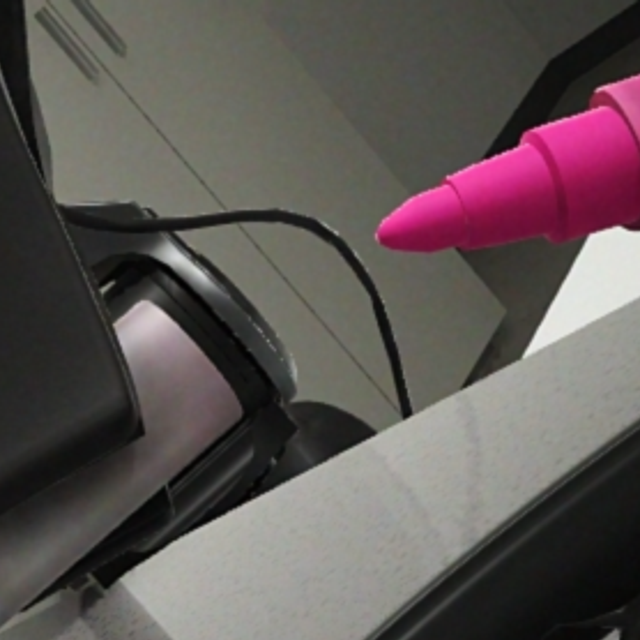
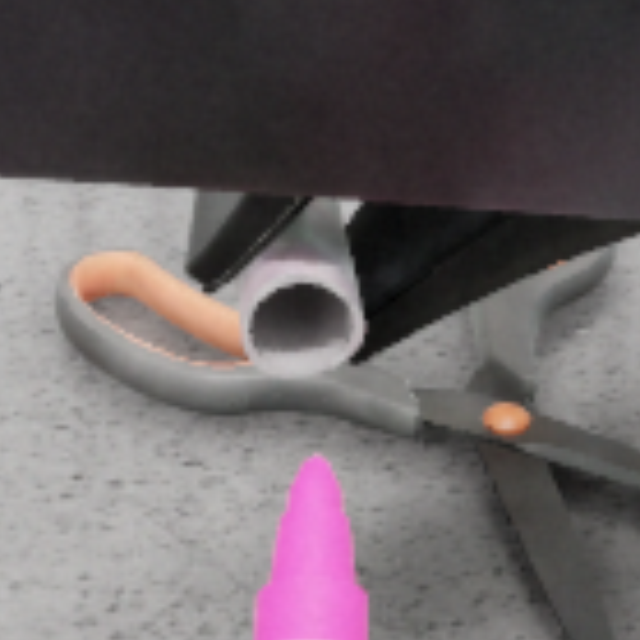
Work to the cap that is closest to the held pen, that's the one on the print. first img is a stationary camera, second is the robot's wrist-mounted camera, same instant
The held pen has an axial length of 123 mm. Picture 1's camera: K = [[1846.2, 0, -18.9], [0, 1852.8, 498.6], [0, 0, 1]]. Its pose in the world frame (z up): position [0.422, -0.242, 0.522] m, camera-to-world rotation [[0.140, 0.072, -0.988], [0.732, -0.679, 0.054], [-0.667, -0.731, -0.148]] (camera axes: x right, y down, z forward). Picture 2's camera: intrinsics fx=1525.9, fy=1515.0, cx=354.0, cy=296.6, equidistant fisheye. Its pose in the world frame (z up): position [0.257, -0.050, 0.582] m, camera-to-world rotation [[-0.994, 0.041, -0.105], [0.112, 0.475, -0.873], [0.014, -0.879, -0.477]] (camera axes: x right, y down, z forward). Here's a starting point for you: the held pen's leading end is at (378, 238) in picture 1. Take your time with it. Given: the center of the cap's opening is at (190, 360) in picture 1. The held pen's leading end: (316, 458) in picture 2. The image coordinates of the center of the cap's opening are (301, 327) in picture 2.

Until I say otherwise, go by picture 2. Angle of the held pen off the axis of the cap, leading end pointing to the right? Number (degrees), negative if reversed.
9

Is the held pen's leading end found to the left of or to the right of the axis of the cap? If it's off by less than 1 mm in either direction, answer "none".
none

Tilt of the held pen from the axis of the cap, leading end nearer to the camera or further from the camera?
Nearer

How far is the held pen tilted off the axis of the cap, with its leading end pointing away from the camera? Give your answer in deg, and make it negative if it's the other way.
-22

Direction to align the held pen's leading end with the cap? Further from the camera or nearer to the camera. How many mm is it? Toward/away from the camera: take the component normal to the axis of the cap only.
2.9 mm nearer
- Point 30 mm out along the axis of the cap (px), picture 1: (417, 166)
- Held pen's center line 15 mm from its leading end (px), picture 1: (521, 194)
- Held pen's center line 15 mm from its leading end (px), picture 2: (312, 581)
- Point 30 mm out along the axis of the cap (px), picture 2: (325, 479)
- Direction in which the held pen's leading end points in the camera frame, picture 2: [0.01, -0.80, 0.59]
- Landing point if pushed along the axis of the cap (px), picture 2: (299, 348)
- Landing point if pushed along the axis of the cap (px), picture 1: (209, 383)
